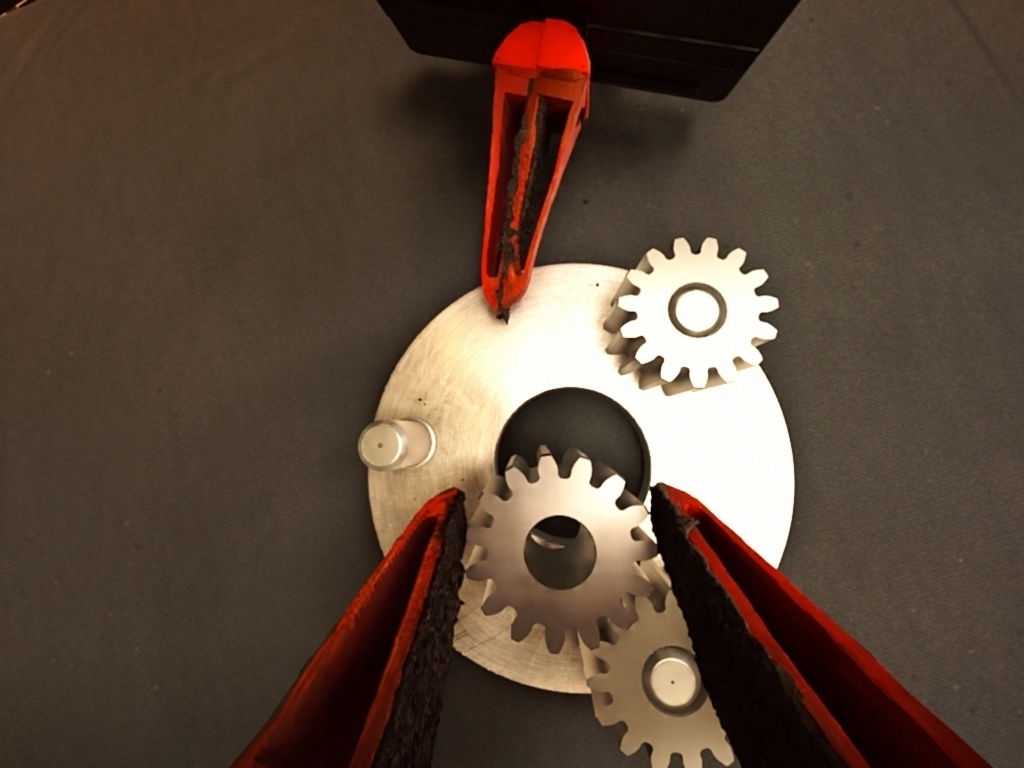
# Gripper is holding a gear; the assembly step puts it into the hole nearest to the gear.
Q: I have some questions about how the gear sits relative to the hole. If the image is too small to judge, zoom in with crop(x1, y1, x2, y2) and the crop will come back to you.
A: crop(350, 260, 750, 660)
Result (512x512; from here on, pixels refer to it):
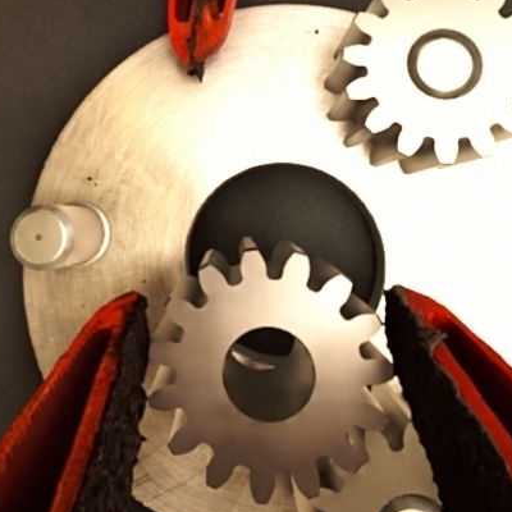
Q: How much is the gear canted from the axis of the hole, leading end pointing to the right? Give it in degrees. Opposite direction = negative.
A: -1
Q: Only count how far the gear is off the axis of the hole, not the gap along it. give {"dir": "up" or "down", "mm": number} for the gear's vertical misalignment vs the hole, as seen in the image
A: {"dir": "down", "mm": 14}
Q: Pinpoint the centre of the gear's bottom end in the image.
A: x=260, y=333
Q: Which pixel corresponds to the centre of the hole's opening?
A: x=283, y=261
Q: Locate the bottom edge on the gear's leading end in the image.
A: x=261, y=433
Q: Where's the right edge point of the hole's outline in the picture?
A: x=385, y=262
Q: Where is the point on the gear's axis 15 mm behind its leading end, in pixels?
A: x=264, y=354
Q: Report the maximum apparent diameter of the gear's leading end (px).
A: 198
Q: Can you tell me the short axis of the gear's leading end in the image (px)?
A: 190
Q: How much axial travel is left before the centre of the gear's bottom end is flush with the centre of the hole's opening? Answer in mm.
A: Can't tell exactly from nearly end-on: about 6 to 20 mm. A look from the side would settle it.
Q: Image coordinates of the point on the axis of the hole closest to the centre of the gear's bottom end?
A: x=289, y=267
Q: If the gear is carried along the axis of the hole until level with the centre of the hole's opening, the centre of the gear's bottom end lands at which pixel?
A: x=258, y=319
